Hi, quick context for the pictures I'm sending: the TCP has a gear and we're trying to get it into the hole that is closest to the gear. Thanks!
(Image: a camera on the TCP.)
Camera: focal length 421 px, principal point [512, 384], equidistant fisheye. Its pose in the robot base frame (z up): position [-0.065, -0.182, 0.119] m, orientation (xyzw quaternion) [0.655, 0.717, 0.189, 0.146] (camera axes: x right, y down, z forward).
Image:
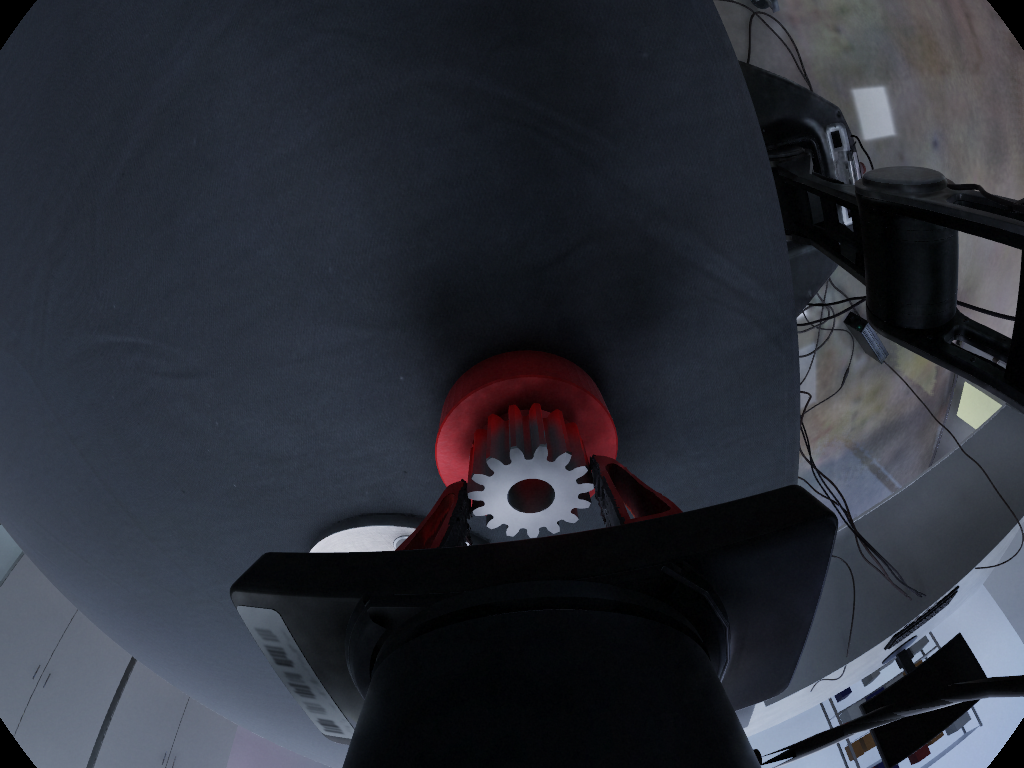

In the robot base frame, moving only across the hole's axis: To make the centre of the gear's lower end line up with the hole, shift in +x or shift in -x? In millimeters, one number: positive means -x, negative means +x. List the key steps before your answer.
Move right ≈ -0.2 mm, along [-0.21, 0.98, 0.00]
Move away from the camera ≈ 6.0 mm, along [0.98, 0.21, 0.00]
x: -0.2 × -0.21 + 6.0 × 0.98 = 5.9 mm
Answer: -5.9
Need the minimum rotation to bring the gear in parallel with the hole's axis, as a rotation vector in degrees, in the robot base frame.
[-1, 0, 0]
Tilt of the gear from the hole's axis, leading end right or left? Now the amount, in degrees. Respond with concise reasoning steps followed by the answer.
Leading end at [527, 450]
20 mm back along its center line: [530, 485]
If it were straight, that would be at [531, 485]
The difference has a component of 1.0 px left
At about 2.95 px/mm, that's 1.0 / 2.95 = 0.3 mm
Its back end leans asin(0.3 / 20) = 1° that way, so its leading end points right
Answer: Right, 1°
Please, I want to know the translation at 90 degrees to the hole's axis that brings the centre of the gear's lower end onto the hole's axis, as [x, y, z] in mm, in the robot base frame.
[5.9, 1.1, 0.0]
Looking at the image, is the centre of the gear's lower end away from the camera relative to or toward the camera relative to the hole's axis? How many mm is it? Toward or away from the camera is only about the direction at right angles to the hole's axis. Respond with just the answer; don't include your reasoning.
Toward, 6.0 mm
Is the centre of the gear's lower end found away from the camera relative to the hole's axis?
No
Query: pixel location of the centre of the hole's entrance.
[527, 458]
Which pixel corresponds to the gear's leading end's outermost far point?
[531, 491]
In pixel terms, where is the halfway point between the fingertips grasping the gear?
[529, 469]
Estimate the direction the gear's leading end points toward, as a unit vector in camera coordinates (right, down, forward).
[-0.02, -0.47, 0.88]
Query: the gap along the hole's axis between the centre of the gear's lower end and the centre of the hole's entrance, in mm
3.0 mm
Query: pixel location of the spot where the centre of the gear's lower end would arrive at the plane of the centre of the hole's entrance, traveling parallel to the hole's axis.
[526, 446]
